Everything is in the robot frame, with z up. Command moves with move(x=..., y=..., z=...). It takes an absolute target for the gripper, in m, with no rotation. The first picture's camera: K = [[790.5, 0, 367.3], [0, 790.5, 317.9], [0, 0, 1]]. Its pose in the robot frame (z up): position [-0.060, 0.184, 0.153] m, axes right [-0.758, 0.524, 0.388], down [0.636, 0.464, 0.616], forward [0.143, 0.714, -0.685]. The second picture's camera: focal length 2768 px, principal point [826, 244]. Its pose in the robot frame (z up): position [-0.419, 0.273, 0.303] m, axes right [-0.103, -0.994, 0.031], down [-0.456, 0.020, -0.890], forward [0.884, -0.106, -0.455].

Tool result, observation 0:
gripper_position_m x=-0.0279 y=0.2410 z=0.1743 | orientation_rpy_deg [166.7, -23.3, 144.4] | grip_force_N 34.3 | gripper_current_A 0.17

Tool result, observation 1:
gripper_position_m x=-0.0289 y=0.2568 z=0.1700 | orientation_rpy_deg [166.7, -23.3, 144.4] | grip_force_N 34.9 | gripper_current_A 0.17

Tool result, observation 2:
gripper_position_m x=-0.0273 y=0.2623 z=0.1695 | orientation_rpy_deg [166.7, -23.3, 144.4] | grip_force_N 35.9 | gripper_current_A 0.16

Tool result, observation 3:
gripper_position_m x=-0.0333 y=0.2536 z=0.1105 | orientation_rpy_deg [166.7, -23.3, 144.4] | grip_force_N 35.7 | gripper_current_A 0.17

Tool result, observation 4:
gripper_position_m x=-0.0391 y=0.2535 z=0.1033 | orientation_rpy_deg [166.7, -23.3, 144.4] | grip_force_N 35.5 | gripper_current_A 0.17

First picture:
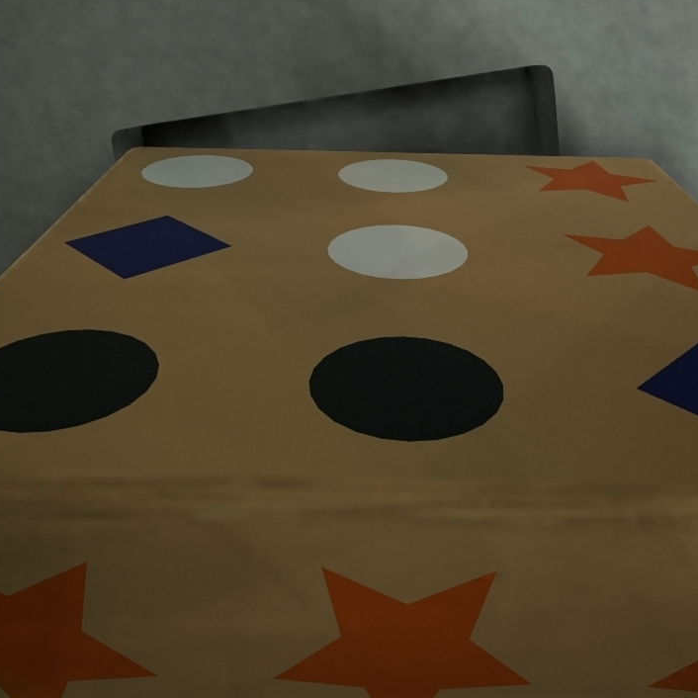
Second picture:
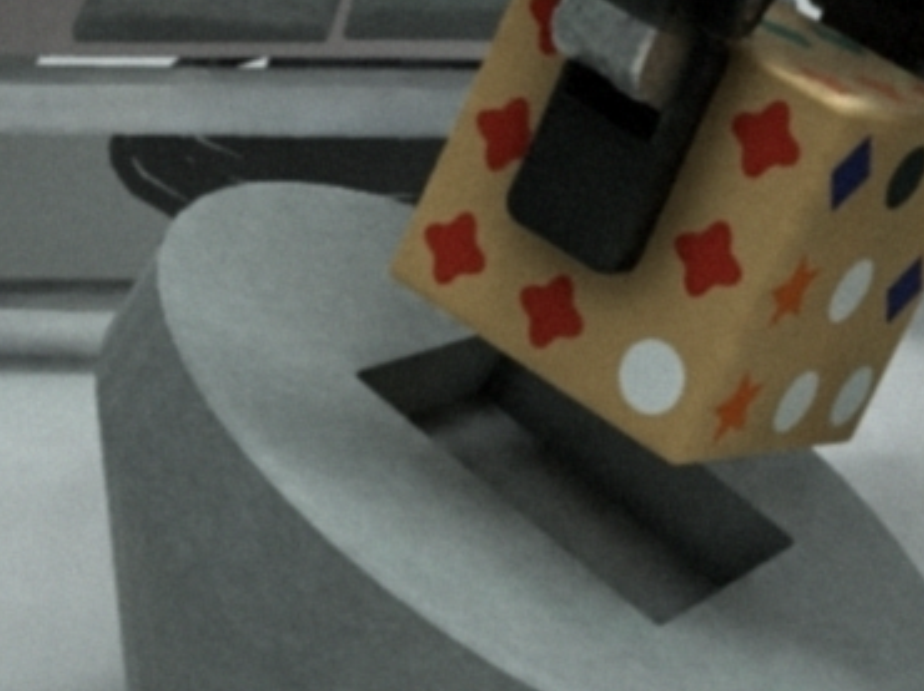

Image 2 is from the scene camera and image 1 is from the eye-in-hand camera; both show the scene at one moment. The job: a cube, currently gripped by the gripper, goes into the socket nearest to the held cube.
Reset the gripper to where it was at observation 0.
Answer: move(x=-0.0279, y=0.2410, z=0.1743)

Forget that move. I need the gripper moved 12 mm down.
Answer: move(x=-0.0391, y=0.2535, z=0.0913)
